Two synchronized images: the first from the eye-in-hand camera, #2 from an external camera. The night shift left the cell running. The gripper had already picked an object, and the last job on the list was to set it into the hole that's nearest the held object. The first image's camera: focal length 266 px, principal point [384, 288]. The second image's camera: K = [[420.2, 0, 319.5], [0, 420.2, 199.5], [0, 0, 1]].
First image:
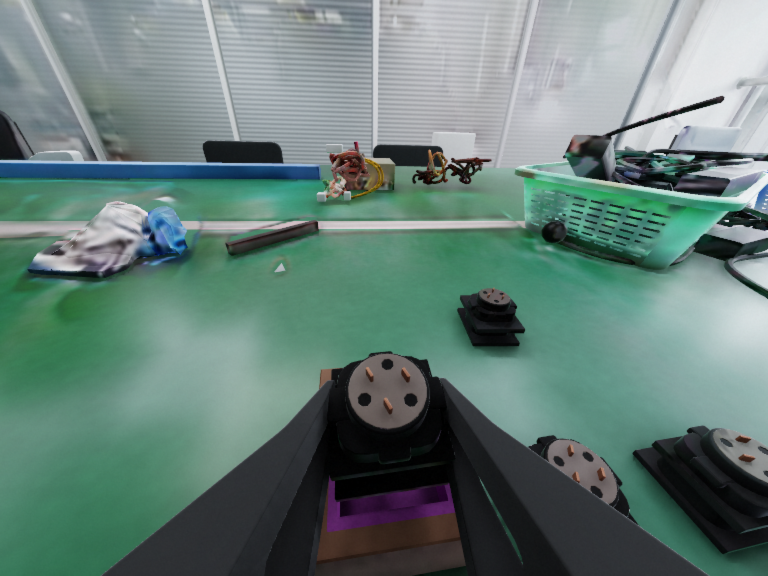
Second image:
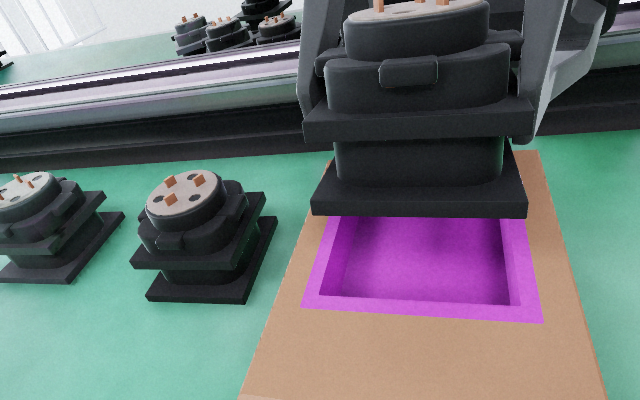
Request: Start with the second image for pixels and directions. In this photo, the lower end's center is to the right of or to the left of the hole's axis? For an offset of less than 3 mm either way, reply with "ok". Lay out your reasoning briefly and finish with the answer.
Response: Lower end at [418, 169], hole at [418, 228]
Gap along the axis ≈ 17.4 mm
Pushed straight in, it lands at [423, 223]
Its miss has a component of 5.1 px to the right
Scale that way ≈ 3.92 px/mm
Offset = 5.1 / 3.92 = 1.3 mm
Final answer: ok
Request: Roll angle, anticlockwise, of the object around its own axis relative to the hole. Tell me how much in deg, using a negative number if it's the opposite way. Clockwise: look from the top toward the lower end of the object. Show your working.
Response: Across its lower end, its midline runs from [335, 171] to [512, 168]
Matched to the hole, that would run from [335, 170] to [512, 168]
So it's rolled about 0°
Final answer: 0
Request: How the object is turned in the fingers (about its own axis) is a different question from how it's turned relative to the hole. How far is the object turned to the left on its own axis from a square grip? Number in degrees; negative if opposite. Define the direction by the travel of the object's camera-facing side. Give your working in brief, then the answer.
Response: Across its lower end, its midline runs from [335, 171] to [512, 168]
Square in the fingers, that would run from [337, 167] to [512, 172]
So it's rolled about 6° to the right
Final answer: -6
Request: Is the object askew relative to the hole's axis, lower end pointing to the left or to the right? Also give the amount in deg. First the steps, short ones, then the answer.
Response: Lower end at [418, 169]
30 mm back along its center line: [414, 37]
If it were straight, that would be at [407, 44]
The difference has a component of 7.8 px to the right
At about 5.16 px/mm, that's 7.8 / 5.16 = 1.5 mm
Its top leans asin(1.5 / 30) = 3° that way, so its lower end points to the left
Final answer: left, 3°
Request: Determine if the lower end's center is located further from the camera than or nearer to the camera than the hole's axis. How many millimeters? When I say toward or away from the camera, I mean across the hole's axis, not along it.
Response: further, 1.5 mm
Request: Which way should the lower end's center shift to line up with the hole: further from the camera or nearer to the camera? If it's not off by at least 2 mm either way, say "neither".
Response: neither
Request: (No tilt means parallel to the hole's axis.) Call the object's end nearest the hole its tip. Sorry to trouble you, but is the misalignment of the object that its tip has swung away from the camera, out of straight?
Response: No
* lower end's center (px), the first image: [385, 428]
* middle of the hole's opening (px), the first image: [386, 446]
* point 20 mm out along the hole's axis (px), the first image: [387, 421]
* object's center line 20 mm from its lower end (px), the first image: [386, 407]
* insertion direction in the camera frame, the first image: [-0.03, 0.85, 0.53]
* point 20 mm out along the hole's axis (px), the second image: [412, 164]
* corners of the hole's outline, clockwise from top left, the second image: [352, 177], [501, 172], [521, 306], [318, 295]
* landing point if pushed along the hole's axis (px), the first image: [384, 450]
